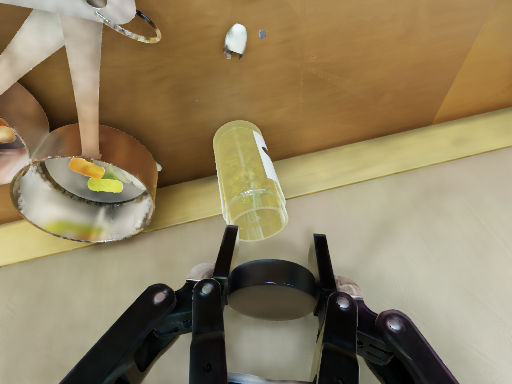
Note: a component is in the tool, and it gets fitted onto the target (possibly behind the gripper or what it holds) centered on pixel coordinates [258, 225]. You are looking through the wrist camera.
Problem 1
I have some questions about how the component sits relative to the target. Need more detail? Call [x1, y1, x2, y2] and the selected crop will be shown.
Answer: [190, 170, 350, 330]
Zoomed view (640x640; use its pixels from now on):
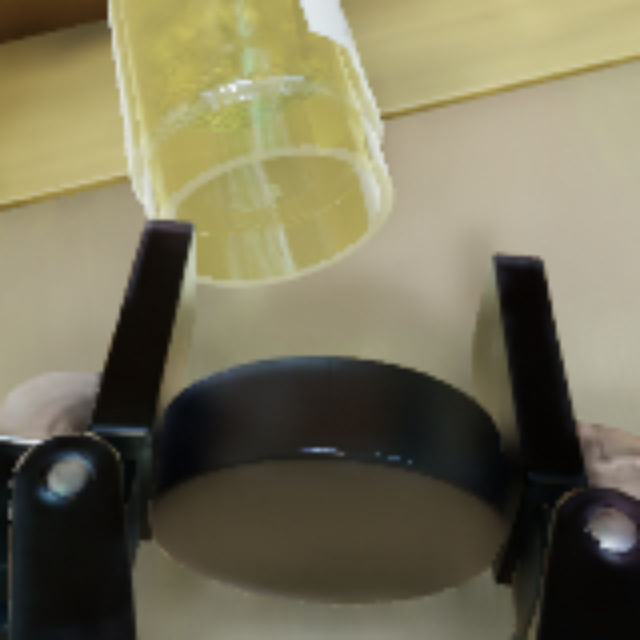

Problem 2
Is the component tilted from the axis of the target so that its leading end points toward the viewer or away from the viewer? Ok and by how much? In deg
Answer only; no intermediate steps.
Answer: Away, 8 degrees

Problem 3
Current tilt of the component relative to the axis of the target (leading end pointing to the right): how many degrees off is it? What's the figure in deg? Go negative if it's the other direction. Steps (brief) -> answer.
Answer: Leading end at (327, 445)
10 mm back along its center line: (326, 523)
If it were straight, that would be at (346, 525)
The difference has a component of 19.5 px to the left
At about 8.15 px/mm, that's 19.5 / 8.15 = 2.4 mm
Its tail end leans asin(2.4 / 10) = 14° that way, so its leading end points to the right
Final answer: 14

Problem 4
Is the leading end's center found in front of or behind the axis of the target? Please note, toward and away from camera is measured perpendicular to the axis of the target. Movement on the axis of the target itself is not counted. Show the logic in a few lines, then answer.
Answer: Leading end at (327, 445), target at (273, 222)
Gap along the axis ≈ 36.3 mm
Pushed straight on, it lands at (270, 213)
Its miss has a component of 9.6 px toward the viewer
Scale that way ≈ 3.44 px/mm
Offset = 9.6 / 3.44 = 2.8 mm
Final answer: In front
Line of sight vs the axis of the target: 58 degrees
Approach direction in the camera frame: [-0.20, -0.75, 0.63]
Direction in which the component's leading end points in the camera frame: [0.06, -0.69, 0.72]
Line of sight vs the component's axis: 64 degrees
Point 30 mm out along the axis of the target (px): (318, 406)
